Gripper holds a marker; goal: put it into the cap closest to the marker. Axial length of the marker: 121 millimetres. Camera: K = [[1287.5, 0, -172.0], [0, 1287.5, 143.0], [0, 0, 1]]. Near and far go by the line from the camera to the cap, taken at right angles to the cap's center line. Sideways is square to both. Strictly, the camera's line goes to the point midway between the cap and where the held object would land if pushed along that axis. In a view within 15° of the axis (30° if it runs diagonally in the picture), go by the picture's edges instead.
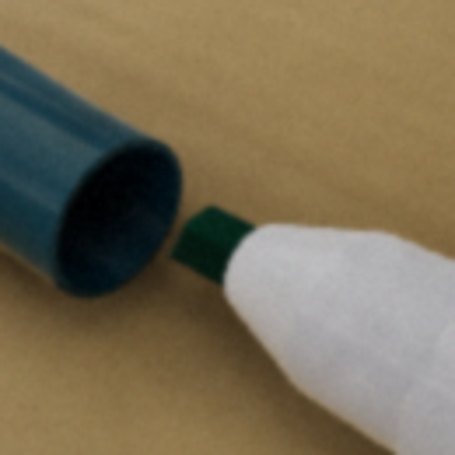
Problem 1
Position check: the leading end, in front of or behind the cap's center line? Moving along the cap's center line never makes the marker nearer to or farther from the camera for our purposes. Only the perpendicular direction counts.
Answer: in front
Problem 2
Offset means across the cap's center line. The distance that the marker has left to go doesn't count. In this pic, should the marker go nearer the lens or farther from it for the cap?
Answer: Farther
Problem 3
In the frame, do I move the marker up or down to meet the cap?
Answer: down
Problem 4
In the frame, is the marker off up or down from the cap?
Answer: up
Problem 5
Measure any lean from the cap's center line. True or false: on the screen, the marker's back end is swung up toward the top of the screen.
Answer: True
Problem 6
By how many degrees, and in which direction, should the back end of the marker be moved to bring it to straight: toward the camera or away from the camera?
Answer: 2°, away from the camera
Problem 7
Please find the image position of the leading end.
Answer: (177, 233)
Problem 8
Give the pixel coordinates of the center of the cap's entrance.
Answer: (118, 220)
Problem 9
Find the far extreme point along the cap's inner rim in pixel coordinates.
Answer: (158, 244)
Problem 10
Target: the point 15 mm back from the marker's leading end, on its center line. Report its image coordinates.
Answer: (344, 322)
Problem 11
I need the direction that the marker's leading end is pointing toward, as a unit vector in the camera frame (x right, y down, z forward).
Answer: [-0.53, -0.35, 0.77]
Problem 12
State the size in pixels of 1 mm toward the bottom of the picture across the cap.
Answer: 12.5
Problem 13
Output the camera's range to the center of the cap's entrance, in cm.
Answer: 10.6 cm
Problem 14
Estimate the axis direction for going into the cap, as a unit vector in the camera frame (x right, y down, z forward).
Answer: [-0.54, -0.40, 0.74]
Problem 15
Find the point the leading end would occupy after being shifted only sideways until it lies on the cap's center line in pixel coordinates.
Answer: (175, 256)
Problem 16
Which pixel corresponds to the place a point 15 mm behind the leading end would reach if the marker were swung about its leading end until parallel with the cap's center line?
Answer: (343, 332)
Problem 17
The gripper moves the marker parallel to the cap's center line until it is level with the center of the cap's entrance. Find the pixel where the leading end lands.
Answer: (120, 198)
